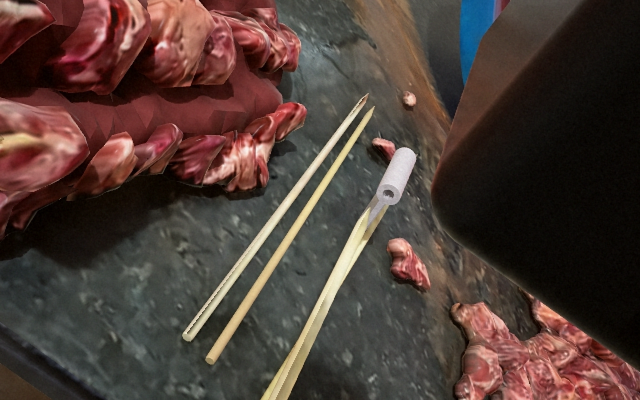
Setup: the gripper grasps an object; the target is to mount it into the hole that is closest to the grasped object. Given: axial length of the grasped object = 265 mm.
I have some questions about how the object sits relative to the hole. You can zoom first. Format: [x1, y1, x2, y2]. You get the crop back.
[320, 150, 430, 260]
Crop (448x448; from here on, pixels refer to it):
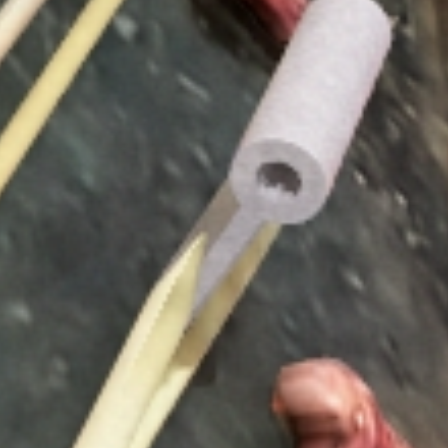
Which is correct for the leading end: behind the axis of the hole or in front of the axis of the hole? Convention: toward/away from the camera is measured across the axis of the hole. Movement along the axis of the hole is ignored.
in front
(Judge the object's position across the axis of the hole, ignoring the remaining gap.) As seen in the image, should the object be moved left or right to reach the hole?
Right
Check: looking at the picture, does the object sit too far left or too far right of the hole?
Too far left
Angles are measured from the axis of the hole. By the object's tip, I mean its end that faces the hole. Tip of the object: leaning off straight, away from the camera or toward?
Away
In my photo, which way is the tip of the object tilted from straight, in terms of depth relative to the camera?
Away from the camera
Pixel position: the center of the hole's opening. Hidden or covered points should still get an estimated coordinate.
[278, 182]
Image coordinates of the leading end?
[203, 234]
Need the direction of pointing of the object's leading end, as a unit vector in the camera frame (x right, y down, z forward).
[0.30, -0.47, 0.83]
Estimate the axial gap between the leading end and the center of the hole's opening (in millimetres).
18.0 mm
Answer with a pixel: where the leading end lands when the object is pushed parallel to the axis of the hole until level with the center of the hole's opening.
[243, 151]
